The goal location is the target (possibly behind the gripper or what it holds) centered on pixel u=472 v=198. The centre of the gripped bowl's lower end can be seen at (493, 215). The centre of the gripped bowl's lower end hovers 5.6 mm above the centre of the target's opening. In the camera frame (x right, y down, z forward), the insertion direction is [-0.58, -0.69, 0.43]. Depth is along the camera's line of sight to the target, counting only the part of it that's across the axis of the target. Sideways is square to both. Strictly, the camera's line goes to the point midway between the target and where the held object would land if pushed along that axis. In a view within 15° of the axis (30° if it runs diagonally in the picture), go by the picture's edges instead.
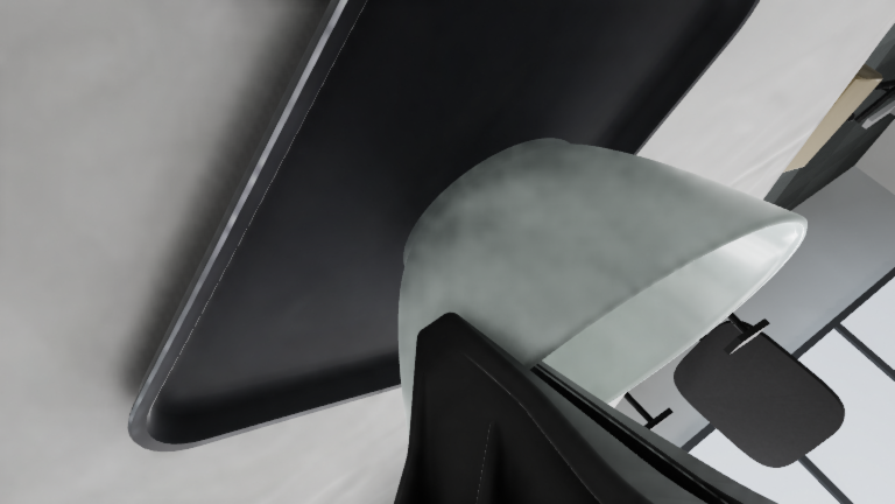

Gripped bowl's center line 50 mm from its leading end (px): (592, 351)
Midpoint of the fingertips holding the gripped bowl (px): (448, 325)
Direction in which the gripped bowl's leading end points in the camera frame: [-0.50, -0.75, 0.43]
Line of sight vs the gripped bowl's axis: 64 degrees
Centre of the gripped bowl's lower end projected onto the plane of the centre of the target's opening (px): (482, 203)

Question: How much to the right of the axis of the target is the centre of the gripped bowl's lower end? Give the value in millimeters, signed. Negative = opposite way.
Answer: 0.9

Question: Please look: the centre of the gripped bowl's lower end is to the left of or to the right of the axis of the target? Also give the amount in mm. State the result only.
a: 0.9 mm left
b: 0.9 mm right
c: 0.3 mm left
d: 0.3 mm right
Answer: b

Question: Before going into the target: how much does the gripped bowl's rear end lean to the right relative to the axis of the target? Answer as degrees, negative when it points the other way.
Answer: -6

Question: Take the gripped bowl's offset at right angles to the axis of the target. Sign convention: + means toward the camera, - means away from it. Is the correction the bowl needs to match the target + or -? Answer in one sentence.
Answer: The correction is +.

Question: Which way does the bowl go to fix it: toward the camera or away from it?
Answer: Toward the camera, 6.9 mm.
